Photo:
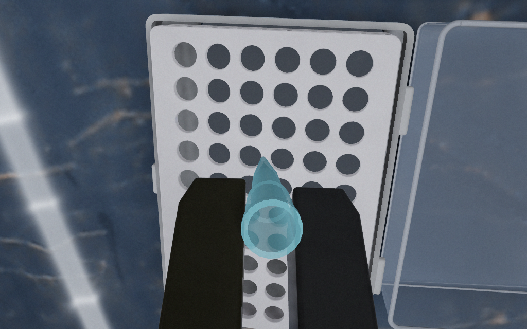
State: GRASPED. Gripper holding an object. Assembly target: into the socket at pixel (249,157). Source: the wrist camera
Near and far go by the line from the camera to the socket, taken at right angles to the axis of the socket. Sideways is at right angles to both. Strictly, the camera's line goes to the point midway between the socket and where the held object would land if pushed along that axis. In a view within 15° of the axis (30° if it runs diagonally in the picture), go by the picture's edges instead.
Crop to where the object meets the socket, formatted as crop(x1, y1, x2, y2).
crop(220, 120, 330, 230)
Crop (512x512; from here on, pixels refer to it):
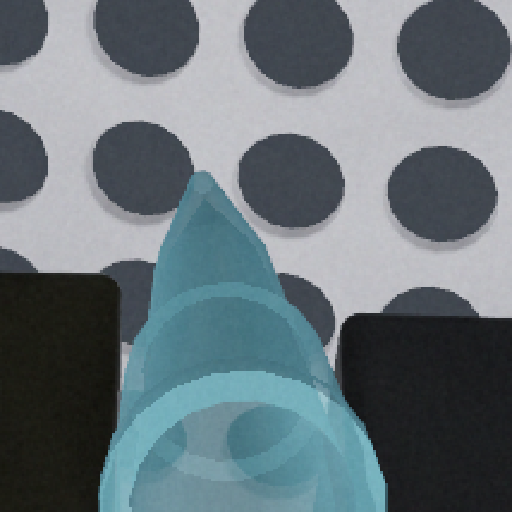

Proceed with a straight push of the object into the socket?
Not yet. Tilt the object's rear end 4 degrees left and 15 degrees away from the camera, pivoting on its leading end. Move the object 4 mm left and 3 mm away from the camera. Then slide it straight in.

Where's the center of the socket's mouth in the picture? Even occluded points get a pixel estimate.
(139, 174)

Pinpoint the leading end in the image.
(201, 181)

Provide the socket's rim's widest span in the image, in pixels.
109 px

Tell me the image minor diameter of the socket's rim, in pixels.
100 px

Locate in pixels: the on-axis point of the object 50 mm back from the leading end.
(224, 358)

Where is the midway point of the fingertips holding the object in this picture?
(228, 365)

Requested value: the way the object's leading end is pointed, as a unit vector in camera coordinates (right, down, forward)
[-0.02, -0.16, 0.99]

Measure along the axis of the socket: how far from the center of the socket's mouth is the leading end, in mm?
3 mm

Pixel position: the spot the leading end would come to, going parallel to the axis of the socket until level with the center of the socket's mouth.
(208, 168)

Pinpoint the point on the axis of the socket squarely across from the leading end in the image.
(132, 187)
